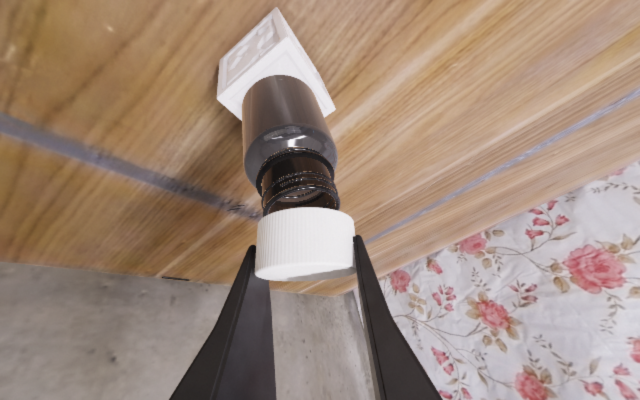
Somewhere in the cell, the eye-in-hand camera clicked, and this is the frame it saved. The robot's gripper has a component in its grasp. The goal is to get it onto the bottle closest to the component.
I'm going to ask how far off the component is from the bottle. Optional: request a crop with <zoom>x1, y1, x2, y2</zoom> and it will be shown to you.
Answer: <zoom>230, 160, 380, 310</zoom>
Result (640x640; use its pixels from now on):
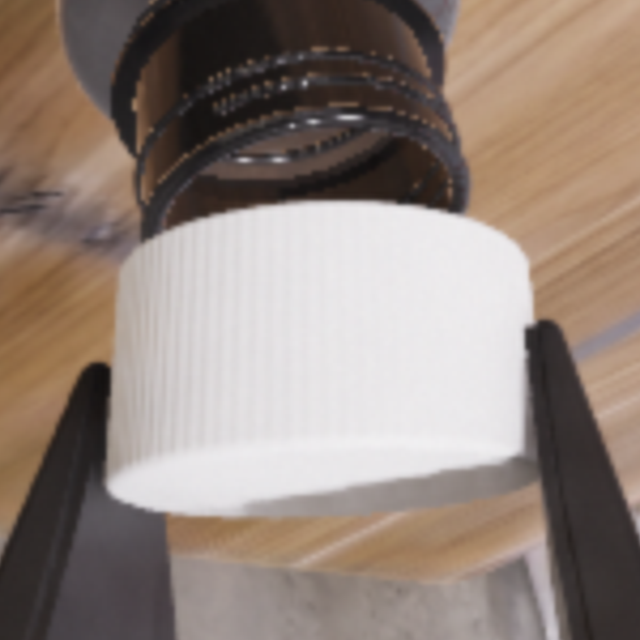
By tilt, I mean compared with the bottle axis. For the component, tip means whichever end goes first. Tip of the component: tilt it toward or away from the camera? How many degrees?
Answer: Away, 11°
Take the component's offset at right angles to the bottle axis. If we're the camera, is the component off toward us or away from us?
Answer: toward us
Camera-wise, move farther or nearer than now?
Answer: Farther
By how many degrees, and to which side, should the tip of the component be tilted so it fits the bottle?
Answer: 10° to the left
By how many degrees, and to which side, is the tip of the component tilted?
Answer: 10° to the right
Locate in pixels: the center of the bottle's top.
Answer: x=312, y=229
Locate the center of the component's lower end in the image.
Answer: x=326, y=282
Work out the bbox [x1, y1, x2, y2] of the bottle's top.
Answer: [141, 118, 473, 316]
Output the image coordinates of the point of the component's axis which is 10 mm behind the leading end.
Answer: x=328, y=390
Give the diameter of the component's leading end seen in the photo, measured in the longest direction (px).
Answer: 408 px
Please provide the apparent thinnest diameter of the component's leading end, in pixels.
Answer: 140 px
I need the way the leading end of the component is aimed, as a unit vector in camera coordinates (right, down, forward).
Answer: [-0.05, -0.90, 0.44]
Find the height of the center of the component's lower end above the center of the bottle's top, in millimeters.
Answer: 8 mm
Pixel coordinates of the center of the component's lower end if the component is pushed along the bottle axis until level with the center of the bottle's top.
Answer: x=311, y=216
